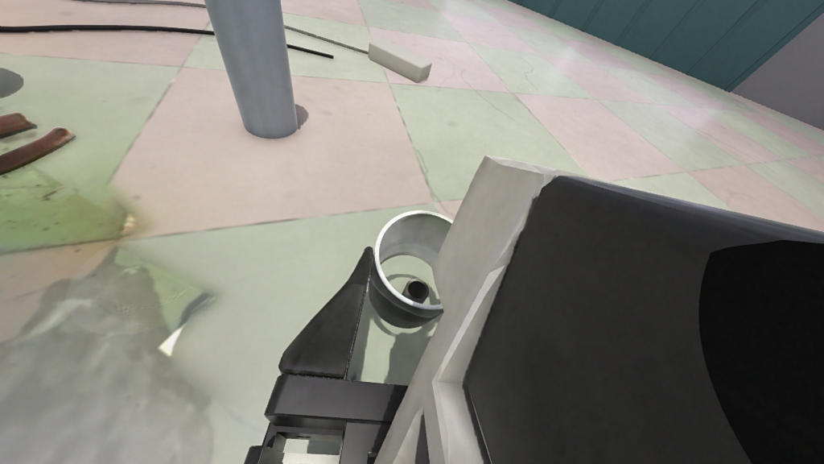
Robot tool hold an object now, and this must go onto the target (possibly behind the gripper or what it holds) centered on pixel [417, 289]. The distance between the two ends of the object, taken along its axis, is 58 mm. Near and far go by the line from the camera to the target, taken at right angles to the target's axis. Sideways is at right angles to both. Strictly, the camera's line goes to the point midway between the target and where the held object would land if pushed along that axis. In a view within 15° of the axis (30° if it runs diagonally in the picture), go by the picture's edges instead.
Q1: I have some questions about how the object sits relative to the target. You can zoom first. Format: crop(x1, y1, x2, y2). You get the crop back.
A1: crop(310, 200, 460, 350)
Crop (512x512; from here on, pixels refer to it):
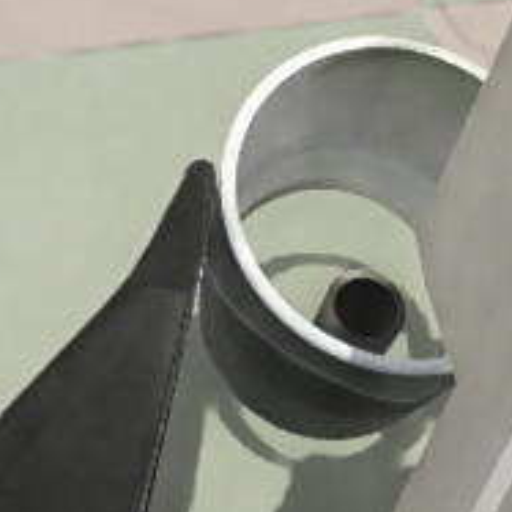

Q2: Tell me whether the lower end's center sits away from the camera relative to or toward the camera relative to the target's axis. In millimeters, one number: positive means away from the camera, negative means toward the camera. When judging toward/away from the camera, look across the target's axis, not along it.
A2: -6

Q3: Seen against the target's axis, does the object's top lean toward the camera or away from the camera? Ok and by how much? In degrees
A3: toward, 8°
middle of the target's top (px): [366, 306]
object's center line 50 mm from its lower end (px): [389, 209]
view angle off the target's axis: 28°
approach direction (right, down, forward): [-0.22, 0.60, 0.77]
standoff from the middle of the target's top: 6 mm
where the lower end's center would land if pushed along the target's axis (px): [324, 312]
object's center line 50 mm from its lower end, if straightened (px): [394, 170]
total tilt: 8°
